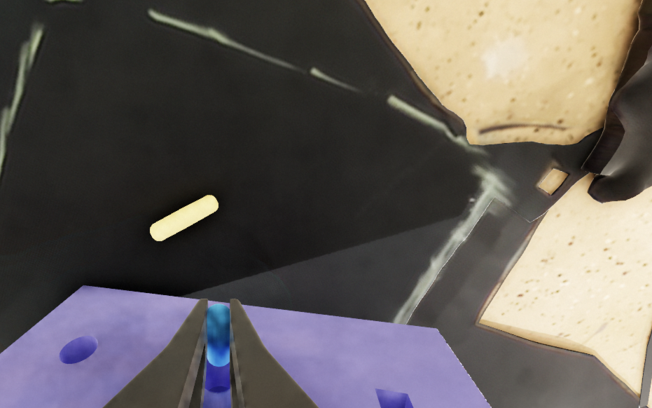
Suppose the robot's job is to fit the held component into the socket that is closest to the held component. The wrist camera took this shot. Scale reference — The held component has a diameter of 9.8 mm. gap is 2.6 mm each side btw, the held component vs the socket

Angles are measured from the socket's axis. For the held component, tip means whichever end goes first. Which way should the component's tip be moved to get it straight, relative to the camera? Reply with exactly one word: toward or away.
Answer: toward
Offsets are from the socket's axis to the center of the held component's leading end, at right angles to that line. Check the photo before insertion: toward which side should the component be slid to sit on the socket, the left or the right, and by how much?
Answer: The left, 1 mm
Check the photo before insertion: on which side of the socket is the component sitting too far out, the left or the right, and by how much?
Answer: The right, 1 mm
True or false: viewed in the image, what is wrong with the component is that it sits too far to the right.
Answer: True
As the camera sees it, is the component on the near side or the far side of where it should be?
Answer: the far side
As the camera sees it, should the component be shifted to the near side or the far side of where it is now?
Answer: the near side
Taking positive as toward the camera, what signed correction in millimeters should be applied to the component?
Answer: +4 mm
